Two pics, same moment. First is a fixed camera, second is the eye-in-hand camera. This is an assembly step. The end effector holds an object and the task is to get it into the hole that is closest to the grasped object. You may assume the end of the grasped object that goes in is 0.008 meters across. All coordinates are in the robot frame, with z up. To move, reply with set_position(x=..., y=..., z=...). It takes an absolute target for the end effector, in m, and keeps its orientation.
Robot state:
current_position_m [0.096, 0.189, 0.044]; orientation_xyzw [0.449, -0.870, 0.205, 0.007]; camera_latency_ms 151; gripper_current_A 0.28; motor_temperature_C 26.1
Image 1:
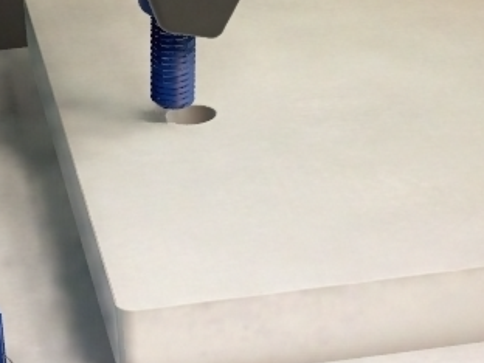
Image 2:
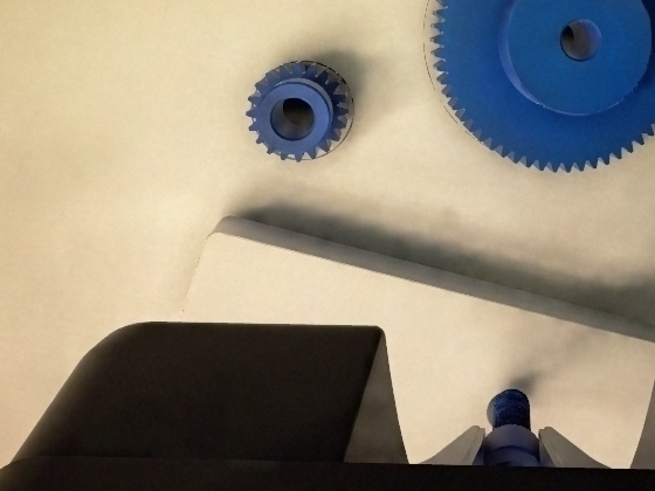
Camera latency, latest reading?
151 ms
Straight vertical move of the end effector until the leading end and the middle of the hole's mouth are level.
set_position(x=0.096, y=0.189, z=0.040)
